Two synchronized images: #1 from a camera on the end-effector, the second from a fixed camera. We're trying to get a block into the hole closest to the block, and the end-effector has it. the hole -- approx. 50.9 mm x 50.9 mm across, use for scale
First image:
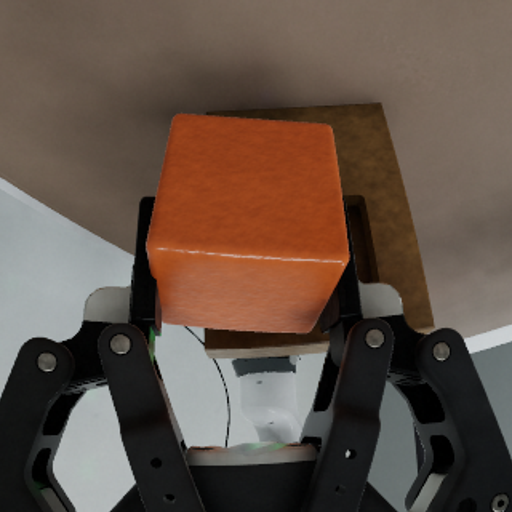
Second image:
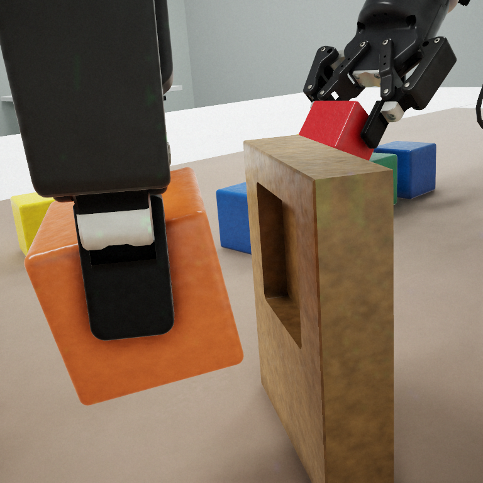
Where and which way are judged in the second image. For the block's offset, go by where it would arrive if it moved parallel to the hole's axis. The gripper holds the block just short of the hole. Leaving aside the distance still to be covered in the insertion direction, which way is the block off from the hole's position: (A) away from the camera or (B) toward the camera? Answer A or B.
B
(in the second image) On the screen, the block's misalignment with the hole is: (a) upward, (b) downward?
(a) upward
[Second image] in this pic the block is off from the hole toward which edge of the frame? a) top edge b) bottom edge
a
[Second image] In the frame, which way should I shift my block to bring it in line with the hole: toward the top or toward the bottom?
bottom
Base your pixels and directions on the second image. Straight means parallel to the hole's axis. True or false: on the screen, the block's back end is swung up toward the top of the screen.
False
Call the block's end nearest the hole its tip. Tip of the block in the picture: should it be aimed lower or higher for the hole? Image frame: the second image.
lower
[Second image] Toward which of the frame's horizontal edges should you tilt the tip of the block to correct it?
Toward the bottom edge
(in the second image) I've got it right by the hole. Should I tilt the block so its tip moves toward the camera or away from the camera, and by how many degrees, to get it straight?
Tip away from the camera, 8°
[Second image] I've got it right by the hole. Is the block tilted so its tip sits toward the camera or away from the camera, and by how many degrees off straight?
Tip toward the camera, 8°
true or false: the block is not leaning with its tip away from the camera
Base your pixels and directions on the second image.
true
